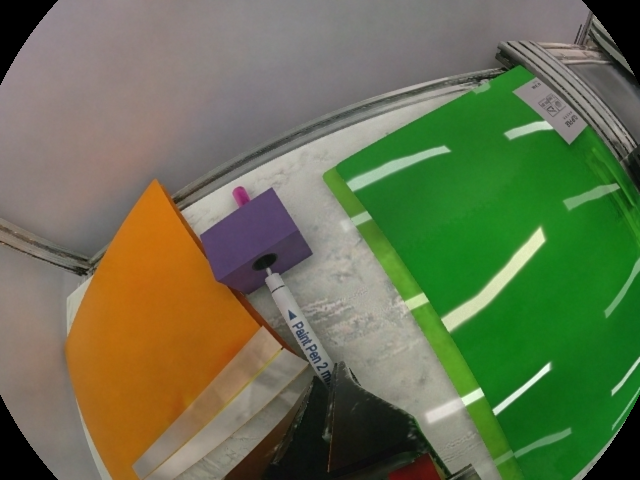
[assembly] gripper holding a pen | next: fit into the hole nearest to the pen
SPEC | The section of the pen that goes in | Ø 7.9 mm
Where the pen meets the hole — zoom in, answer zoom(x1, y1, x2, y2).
zoom(210, 220, 310, 320)
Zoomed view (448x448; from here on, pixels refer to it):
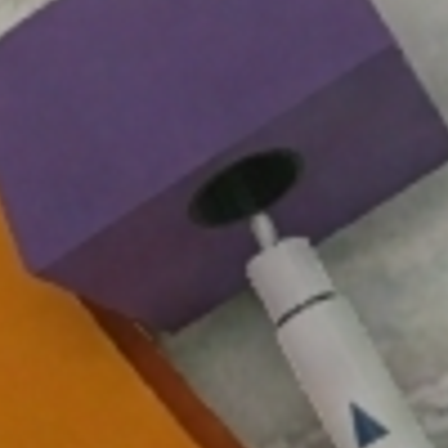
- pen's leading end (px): x=256, y=215
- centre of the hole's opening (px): x=247, y=189
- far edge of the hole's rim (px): x=258, y=210
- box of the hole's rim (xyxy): [195, 154, 298, 222]
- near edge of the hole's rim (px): x=235, y=166
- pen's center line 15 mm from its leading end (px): x=314, y=324
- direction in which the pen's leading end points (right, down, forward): [-0.51, -0.79, 0.34]
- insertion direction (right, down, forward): [-0.51, -0.76, 0.41]
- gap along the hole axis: 3.6 mm
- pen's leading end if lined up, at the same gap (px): x=260, y=214
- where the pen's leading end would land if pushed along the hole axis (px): x=243, y=191
